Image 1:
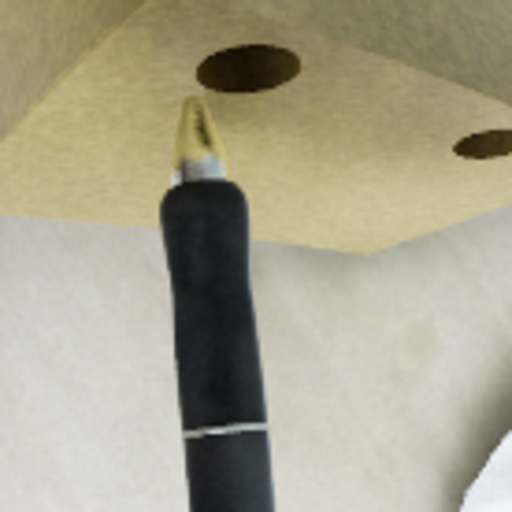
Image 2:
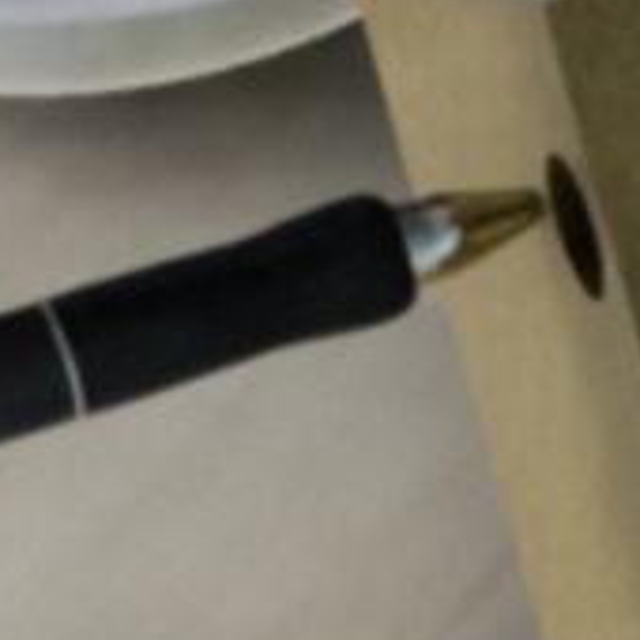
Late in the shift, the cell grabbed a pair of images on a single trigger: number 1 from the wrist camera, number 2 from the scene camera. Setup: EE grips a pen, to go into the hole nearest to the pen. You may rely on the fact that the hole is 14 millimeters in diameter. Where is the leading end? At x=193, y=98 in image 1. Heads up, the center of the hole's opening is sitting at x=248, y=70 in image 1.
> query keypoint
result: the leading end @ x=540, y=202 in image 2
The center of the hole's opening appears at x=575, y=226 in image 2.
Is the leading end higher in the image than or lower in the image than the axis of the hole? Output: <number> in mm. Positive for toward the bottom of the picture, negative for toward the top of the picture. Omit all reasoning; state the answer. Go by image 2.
-3.0
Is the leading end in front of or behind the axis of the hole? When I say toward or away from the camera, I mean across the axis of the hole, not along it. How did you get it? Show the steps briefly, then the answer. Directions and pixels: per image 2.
Image 2: leading end at x=540, y=202, hole at x=575, y=226
Image 1: leading end at x=193, y=98, hole at x=248, y=70
Let g be the gap along the axis, d the offset away from image 2's camera, and s the offset downward in image 2
s ≈ -3.0 mm
In image 2 it looks 2.3 mm out along the axis: 0.98 g + 0.22 d = 2.3
In image 1 it looks -8.0 mm across the axis (right is positive): -0.56 d + 0.83 s = -8.0
Solving: g = 0.1 mm, d = 9.8 mm
=> behind
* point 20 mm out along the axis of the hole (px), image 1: x=264, y=209
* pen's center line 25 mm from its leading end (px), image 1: x=209, y=269
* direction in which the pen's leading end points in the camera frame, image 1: [-0.10, -1.00, 0.01]
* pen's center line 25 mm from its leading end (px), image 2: x=283, y=287
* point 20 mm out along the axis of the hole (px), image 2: x=367, y=293
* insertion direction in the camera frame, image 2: [0.93, -0.29, 0.20]
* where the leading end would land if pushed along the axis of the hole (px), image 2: x=542, y=202
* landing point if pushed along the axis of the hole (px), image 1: x=193, y=97
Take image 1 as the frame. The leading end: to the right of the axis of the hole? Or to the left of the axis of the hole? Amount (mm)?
7.7 mm left
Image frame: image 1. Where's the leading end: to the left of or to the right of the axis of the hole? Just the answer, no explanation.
left
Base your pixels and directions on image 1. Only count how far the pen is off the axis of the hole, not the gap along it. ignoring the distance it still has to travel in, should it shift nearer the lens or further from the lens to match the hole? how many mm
nearer the lens, 6.7 mm
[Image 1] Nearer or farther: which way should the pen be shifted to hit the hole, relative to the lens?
Nearer
